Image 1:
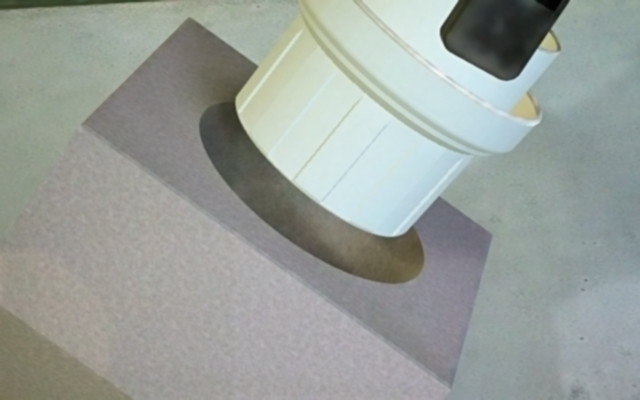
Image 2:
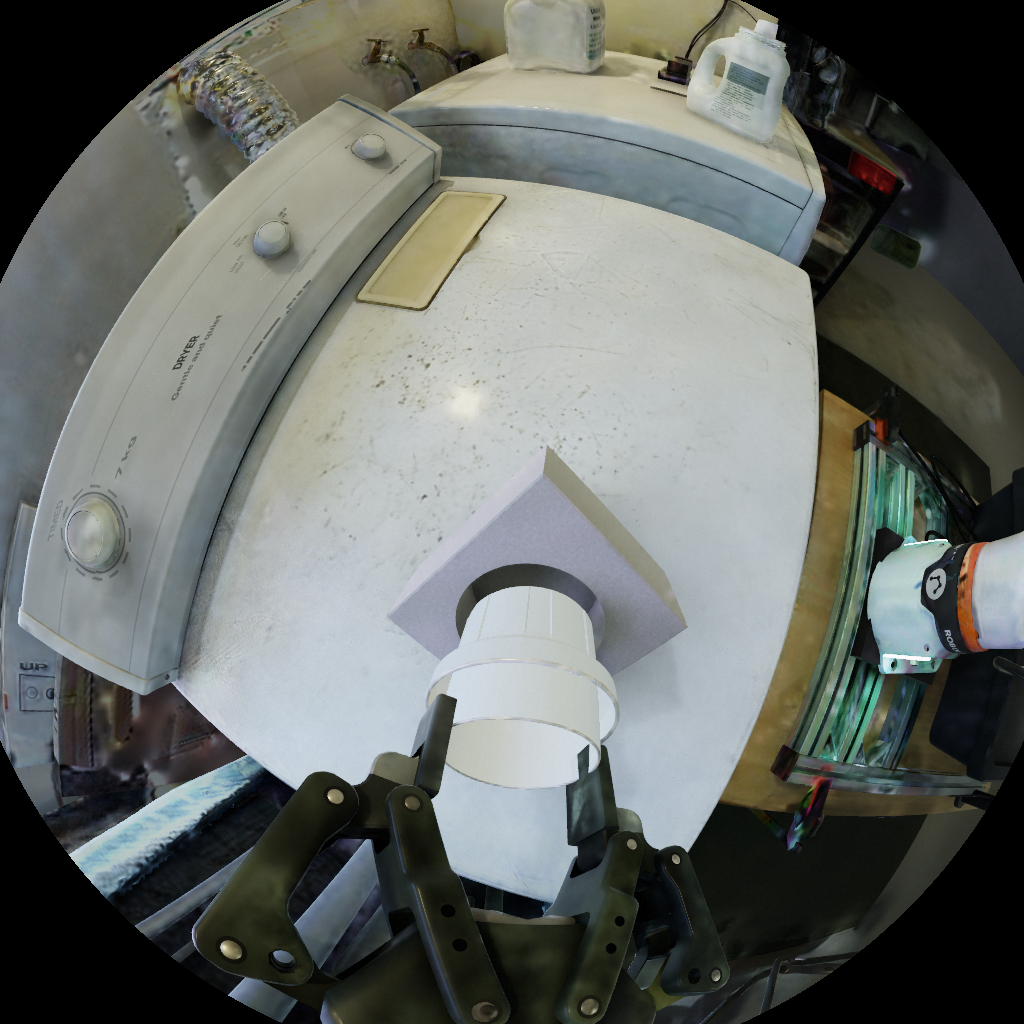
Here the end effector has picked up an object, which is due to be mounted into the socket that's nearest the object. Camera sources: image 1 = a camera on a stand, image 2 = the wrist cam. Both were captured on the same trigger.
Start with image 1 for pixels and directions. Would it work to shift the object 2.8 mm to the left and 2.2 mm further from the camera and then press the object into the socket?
Not yet. That move goes the wrong way. Swing the object's tail end 3° to the left and 5° nearer to the camera, pivoting on its leading end. Shift the object 2.8 mm to the right and 2.2 mm further from the camera. Then guide it straight in.
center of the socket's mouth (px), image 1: x=313, y=190
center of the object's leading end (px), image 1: x=319, y=164
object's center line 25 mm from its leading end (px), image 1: x=378, y=94
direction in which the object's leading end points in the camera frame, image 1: [-0.61, 0.73, 0.31]
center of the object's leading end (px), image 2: x=529, y=633
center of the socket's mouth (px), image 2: x=529, y=628
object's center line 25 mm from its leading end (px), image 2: x=525, y=675
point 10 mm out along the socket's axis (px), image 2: x=527, y=642
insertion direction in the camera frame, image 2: [0.12, -0.37, 0.92]
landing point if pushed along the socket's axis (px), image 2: x=530, y=623
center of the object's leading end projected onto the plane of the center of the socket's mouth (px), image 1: x=303, y=186

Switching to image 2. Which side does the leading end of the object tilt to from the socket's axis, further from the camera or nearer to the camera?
nearer

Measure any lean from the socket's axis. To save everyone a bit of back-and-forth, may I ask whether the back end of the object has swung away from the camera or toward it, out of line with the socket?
Away
